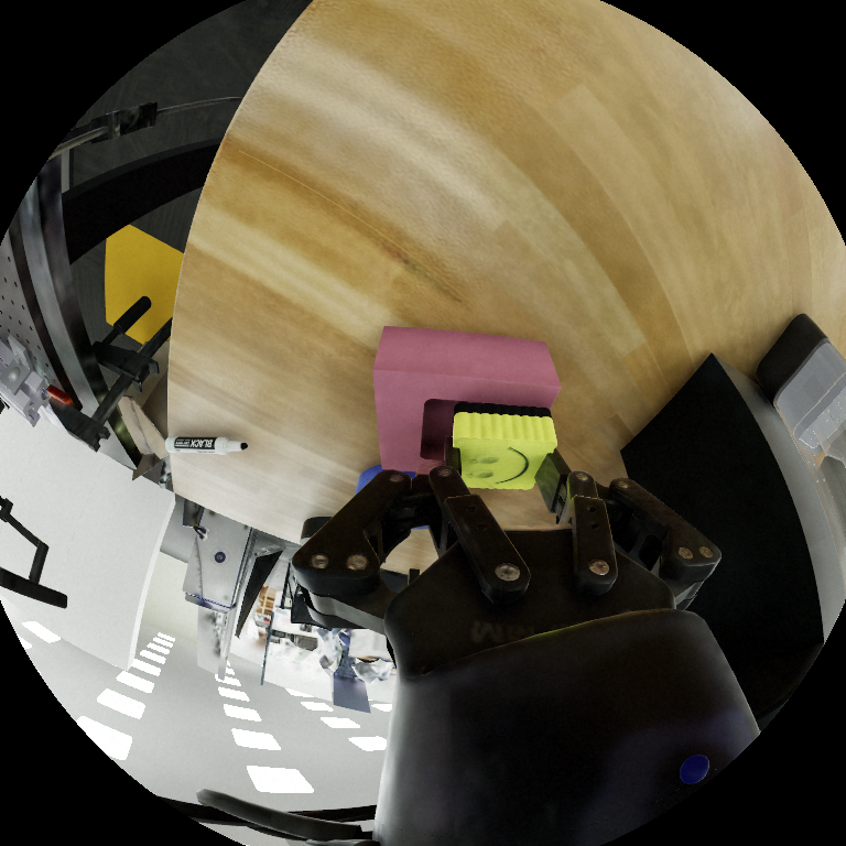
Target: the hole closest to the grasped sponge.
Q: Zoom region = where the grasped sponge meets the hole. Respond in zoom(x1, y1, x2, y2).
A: zoom(380, 280, 660, 560)
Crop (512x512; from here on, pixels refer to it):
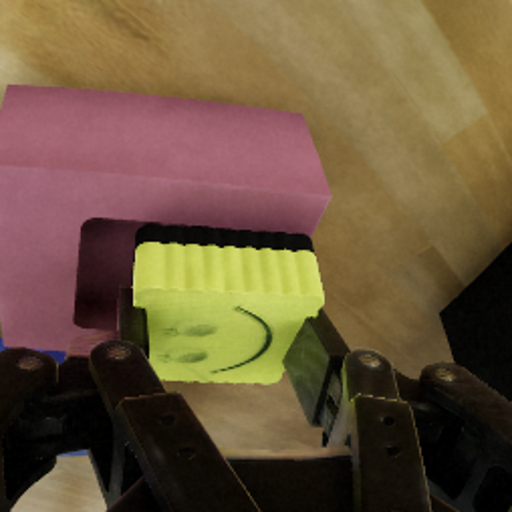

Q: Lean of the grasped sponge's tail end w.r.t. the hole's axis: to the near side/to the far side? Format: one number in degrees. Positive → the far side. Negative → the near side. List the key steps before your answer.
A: If it were straight, the grasped sponge would be seen about 53° from end-on
It's seen about 54° from end-on
Its tail end leans 54 - 53 = 1° to the far side, so its leading end points to the near side
Answer: 1

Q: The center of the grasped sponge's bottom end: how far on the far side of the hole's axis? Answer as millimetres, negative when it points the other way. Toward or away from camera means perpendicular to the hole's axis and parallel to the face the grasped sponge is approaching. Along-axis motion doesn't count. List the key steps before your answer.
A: Leading end at (213, 282), hole at (166, 285)
Gap along the axis ≈ 1.4 mm
Pushed straight in, it lands at (212, 279)
Its miss has a component of 2.8 px to the near side
Scale that way ≈ 1.95 px/mm
Offset = 2.8 / 1.95 = 1.4 mm
Answer: -1.4

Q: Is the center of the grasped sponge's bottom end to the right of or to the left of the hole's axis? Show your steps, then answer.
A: Leading end at (213, 282), hole at (166, 285)
Gap along the axis ≈ 1.4 mm
Pushed straight in, it lands at (212, 279)
Its miss has a component of 46.8 px right
Scale that way ≈ 3.23 px/mm
Offset = 46.8 / 3.23 = 14.5 mm
Answer: Right

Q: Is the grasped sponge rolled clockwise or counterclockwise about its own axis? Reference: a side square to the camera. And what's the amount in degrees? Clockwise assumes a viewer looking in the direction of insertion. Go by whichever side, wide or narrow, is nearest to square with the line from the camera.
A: Clockwise, 12°

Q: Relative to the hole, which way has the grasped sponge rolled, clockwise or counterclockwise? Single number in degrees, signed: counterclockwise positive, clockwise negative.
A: 4

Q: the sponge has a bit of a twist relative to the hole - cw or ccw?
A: ccw
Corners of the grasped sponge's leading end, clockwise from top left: (136, 221), (315, 232), (271, 329), (126, 323)
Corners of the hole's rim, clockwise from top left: (81, 216), (279, 233), (229, 337), (72, 327)
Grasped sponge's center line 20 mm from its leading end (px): (217, 339)
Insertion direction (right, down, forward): [0.05, -0.78, 0.63]
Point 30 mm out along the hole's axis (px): (169, 371)
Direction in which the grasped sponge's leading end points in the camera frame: [0.08, -0.78, 0.62]
